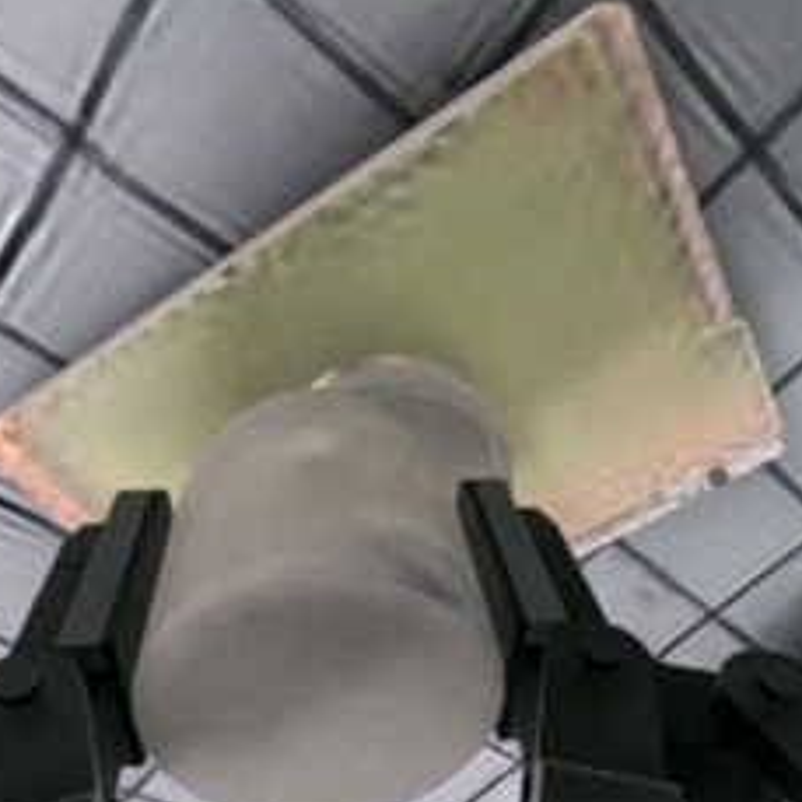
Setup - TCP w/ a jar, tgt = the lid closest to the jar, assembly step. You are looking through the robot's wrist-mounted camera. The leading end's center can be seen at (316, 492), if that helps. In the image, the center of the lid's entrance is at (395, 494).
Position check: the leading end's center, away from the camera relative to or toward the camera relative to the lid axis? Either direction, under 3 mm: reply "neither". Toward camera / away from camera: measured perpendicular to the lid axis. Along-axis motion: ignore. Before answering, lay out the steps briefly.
Leading end at (316, 492), lid at (395, 494)
Gap along the axis ≈ 2.3 mm
Pushed straight in, it lands at (316, 485)
Its miss has a component of 17.7 px toward the camera
Scale that way ≈ 4.42 px/mm
Offset = 17.7 / 4.42 = 4.0 mm
So: toward
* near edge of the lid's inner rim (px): (387, 393)
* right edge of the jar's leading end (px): (427, 479)
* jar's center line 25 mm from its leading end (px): (319, 576)
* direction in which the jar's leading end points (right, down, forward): [-0.10, -0.56, 0.82]
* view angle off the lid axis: 33 degrees
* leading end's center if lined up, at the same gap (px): (396, 500)
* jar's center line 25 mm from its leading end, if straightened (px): (319, 577)
